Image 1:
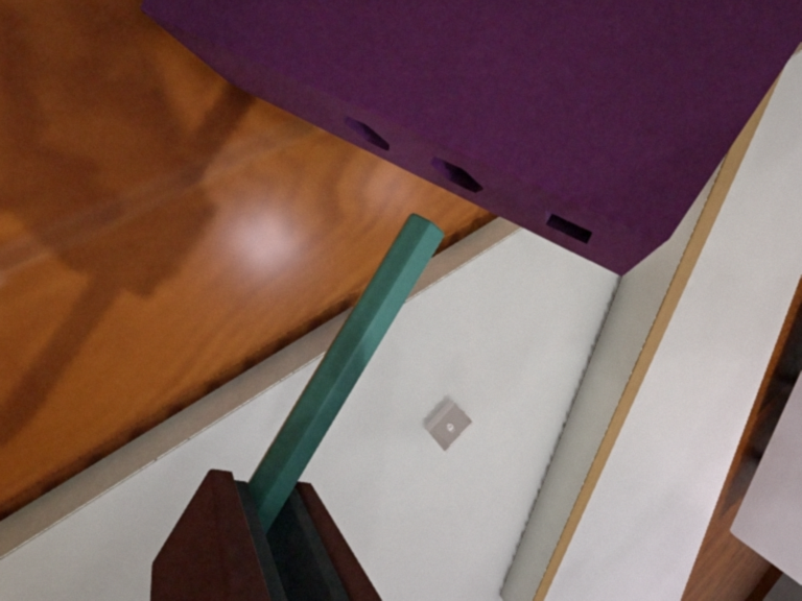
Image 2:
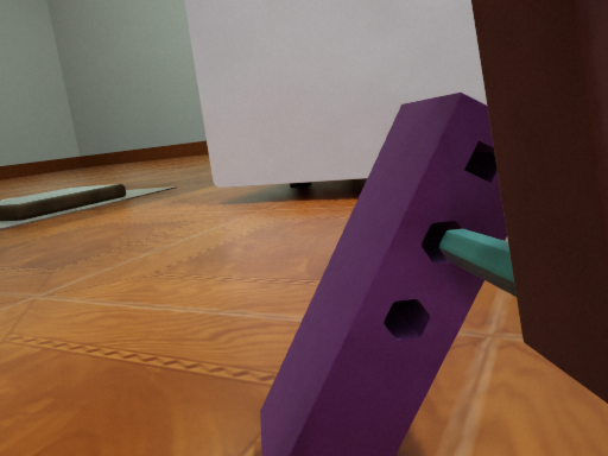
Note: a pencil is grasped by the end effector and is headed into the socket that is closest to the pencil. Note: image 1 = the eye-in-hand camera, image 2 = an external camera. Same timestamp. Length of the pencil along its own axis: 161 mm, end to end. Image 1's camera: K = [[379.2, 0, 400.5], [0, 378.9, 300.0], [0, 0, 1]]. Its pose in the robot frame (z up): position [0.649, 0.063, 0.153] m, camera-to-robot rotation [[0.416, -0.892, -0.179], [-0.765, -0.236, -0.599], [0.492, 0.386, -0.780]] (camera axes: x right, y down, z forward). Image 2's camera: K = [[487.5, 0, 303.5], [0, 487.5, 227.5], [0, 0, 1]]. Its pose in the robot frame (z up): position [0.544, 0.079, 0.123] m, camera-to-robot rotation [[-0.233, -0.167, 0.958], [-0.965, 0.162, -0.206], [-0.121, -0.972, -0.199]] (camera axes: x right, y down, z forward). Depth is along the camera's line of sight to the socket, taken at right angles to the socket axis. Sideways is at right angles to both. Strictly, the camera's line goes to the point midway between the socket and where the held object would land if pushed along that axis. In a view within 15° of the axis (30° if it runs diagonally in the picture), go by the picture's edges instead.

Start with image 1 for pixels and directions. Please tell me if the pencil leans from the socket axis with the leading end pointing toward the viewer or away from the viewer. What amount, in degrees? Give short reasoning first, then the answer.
Leading end at (426, 224)
50 mm back along its center line: (296, 441)
If it were straight, that would be at (305, 429)
The difference has a component of 17.2 px toward the viewer
At about 2.63 px/mm, that's 17.2 / 2.63 = 6.5 mm
Its tail end leans asin(6.5 / 50) = 7° that way, so its leading end points away from the viewer
=> Away, 7°
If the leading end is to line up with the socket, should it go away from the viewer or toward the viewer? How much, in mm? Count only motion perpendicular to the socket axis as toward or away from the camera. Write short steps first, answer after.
Image 1: leading end at (426, 224), socket at (456, 175)
Image 2: leading end at (455, 244), socket at (445, 242)
Let g be the gap along the axis, d the offset away from image 1's camera, and s the offset to the right in image 1
s ≈ -0.1 mm
In image 1 it looks 10.7 mm out along the axis: 0.97 g + 0.24 d = 10.7
In image 2 it looks 2.5 mm out along the axis: 0.43 g + 0.86 d + 0.28 s = 2.5
Solving: g = 11.8 mm, d = -2.9 mm
=> Away, 2.9 mm
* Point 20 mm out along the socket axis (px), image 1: (406, 260)
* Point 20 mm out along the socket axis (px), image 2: (478, 261)
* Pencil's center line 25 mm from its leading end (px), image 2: (496, 261)
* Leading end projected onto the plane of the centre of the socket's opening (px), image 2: (438, 235)
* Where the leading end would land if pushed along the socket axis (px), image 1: (457, 172)
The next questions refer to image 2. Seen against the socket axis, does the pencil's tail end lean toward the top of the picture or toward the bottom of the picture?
Up
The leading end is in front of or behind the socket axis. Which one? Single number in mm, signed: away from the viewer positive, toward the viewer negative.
-2.8
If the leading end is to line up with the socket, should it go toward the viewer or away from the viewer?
Away
